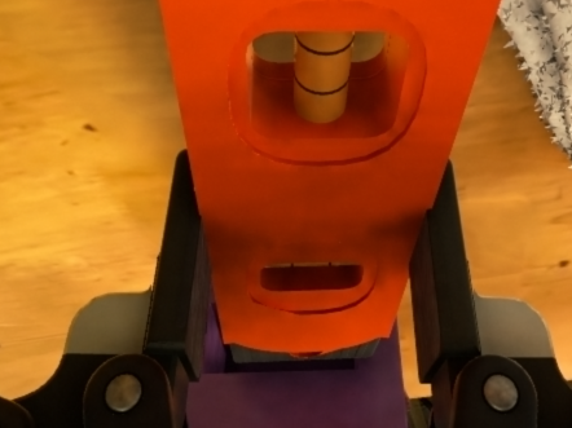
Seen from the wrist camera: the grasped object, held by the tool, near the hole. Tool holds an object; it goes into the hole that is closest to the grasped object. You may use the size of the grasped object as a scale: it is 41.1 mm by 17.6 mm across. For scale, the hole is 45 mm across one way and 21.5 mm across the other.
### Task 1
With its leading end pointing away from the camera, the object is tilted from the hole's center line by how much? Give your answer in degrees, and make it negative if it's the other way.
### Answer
3
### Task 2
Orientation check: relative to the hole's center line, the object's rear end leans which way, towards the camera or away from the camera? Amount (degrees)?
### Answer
towards, 3°
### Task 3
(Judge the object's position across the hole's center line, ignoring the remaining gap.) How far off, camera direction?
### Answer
5 mm too close to the camera.
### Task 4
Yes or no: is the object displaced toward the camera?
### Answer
Yes
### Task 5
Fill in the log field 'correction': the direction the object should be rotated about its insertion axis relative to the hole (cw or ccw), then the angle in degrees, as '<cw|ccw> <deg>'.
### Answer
cw 2
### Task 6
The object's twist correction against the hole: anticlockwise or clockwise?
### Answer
The twist correction is clockwise.
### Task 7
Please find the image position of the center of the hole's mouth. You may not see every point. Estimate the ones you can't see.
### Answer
(282, 334)
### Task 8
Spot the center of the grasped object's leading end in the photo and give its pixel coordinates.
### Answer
(303, 346)
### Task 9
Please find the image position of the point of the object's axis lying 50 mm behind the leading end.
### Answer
(308, 268)
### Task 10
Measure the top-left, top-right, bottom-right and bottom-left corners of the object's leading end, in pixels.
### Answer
(234, 334), (369, 329), (372, 358), (233, 364)
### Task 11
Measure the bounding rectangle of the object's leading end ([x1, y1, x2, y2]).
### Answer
[233, 329, 372, 364]
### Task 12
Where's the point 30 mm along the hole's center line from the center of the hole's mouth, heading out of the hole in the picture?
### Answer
(274, 286)
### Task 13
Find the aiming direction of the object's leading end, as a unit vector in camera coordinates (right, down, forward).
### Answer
[-0.06, 0.65, 0.76]
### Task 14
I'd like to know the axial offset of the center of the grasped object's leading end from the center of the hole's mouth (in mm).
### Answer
2 mm
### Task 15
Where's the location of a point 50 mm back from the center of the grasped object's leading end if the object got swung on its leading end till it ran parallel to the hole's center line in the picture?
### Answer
(294, 258)
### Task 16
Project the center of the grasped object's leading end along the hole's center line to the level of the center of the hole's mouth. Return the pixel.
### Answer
(303, 348)
